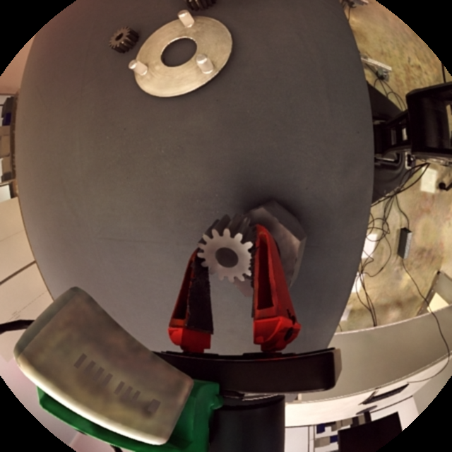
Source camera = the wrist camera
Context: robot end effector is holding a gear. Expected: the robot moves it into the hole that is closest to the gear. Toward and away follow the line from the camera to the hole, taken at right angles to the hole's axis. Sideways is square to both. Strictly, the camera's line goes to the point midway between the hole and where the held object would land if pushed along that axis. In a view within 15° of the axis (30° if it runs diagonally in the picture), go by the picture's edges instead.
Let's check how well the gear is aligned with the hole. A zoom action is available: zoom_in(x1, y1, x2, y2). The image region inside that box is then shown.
zoom_in(180, 170, 330, 320)
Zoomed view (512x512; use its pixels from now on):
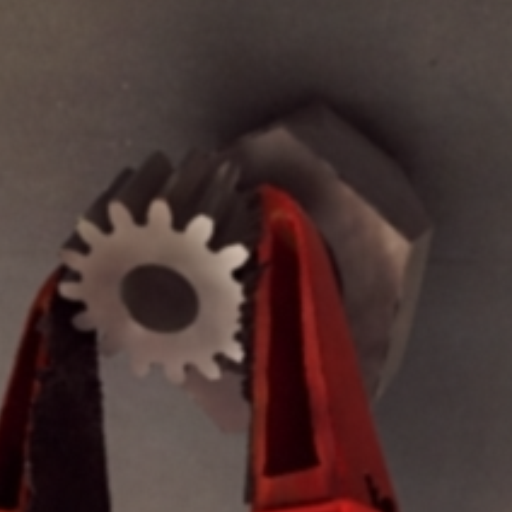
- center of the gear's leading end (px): [192, 236]
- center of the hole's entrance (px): [253, 290]
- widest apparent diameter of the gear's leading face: 189 px
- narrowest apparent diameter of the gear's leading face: 161 px
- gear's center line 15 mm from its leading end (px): [173, 271]
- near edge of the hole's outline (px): [338, 262]
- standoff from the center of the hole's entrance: 11.8 mm
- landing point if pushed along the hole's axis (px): [216, 230]
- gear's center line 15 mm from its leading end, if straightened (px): [155, 245]
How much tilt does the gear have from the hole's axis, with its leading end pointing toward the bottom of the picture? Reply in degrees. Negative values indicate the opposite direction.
-24
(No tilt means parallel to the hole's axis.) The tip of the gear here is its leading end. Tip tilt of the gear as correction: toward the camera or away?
As correction, the tip should be tilted 5° toward the camera.
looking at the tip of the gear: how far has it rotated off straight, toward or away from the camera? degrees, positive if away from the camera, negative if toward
+5°
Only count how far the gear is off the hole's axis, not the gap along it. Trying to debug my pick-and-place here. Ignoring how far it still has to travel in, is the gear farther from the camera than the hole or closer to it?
Farther
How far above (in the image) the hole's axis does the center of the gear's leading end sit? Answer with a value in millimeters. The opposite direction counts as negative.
16.2
